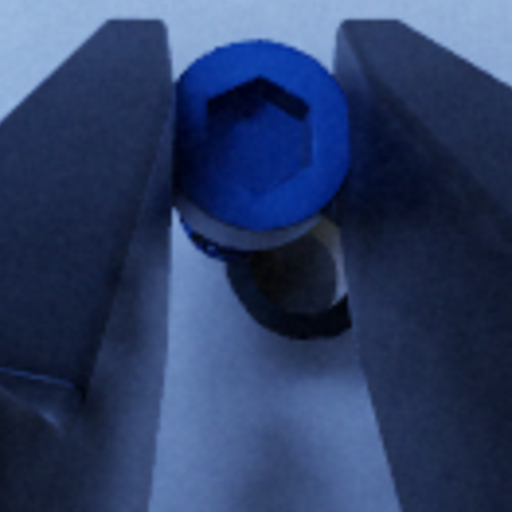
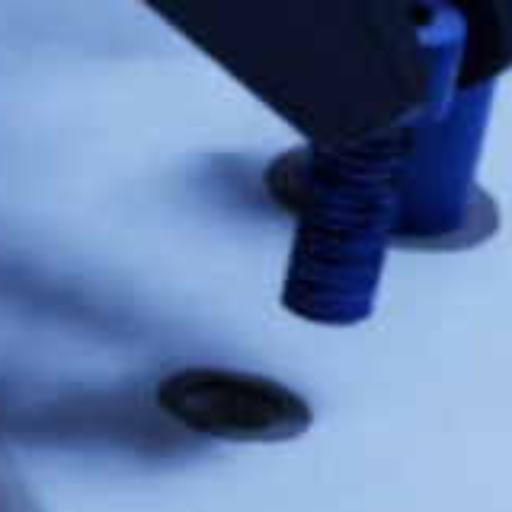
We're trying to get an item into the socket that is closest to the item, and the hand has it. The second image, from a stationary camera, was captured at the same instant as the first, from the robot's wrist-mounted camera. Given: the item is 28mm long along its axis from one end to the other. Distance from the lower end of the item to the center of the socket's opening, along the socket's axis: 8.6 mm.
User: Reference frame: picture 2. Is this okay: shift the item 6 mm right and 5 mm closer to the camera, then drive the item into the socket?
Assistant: Not yet. That move goes the wrong way. Shift the item 6 mm left and 5 mm closer to the camera. Then slide it straight in.

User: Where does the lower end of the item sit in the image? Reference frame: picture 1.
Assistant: (227, 210)

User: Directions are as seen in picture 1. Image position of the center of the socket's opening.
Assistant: (302, 261)

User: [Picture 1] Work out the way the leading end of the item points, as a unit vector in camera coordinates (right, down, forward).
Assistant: [-0.01, 0.34, 0.94]

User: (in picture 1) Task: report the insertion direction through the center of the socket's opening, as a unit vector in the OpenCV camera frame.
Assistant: [-0.01, 0.34, 0.94]

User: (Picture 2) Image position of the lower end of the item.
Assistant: (325, 306)

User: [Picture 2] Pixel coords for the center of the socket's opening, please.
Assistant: (235, 404)

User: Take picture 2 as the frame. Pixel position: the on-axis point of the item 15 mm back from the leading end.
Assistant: (361, 151)

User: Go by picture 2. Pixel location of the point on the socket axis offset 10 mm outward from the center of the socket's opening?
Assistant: (257, 302)

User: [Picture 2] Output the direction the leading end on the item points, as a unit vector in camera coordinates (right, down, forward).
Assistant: [-0.23, 0.89, 0.39]

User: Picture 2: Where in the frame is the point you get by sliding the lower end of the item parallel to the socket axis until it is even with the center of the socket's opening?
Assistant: (306, 393)

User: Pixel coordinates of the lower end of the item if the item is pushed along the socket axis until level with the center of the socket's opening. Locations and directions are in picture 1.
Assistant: (219, 227)

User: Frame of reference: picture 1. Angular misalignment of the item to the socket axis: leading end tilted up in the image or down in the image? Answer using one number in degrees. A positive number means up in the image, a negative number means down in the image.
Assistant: 0

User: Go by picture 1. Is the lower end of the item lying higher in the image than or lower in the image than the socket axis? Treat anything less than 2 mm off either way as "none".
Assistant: higher

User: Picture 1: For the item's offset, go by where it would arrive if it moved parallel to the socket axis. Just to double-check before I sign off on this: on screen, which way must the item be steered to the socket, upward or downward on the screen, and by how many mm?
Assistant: Downward, 3 mm
